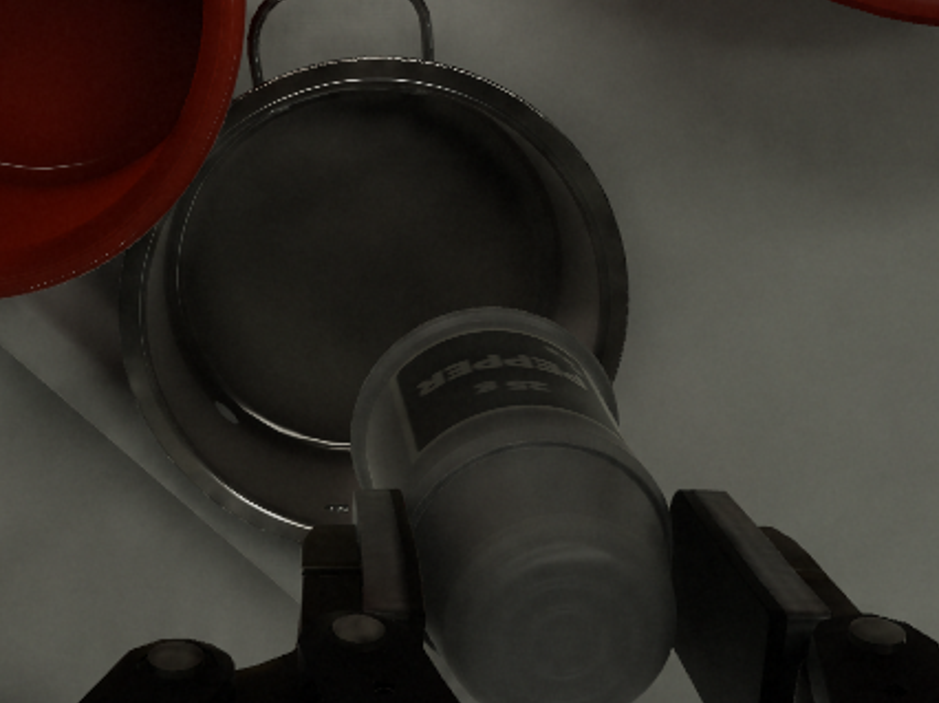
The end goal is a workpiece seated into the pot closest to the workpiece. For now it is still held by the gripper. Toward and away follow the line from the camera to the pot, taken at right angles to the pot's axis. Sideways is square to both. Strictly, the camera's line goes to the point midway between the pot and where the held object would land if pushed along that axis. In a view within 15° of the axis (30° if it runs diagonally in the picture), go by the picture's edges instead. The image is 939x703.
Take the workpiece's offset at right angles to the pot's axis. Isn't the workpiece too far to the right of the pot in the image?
Yes

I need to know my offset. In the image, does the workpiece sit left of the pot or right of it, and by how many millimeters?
Right of it, 12 mm

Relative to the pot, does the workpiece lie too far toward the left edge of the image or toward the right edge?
It lies too far toward the right edge.

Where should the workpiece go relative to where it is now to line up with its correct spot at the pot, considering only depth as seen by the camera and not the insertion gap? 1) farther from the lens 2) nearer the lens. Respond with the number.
2

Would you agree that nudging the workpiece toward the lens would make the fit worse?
No

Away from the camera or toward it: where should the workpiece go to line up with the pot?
Toward it
